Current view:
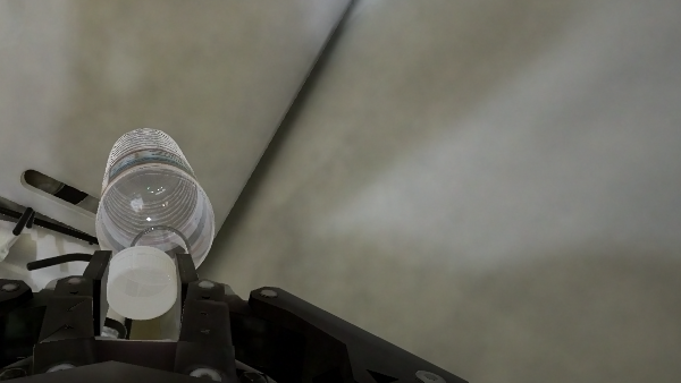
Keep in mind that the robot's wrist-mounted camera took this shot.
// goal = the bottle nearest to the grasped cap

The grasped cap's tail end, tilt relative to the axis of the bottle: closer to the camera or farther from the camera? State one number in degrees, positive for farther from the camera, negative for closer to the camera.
11.0
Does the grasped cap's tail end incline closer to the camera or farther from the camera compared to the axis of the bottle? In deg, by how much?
Farther, 11.0 degrees
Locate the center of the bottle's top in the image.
(160, 255)
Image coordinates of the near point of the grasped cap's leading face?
(137, 245)
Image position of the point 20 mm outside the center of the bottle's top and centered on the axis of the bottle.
(164, 277)
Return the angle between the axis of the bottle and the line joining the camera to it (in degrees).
26.0 degrees
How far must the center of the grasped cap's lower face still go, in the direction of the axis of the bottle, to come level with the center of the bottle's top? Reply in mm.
16.7 mm
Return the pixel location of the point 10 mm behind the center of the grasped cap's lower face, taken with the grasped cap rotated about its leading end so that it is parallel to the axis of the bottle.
(142, 286)
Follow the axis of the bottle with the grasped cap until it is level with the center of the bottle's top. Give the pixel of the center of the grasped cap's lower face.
(140, 256)
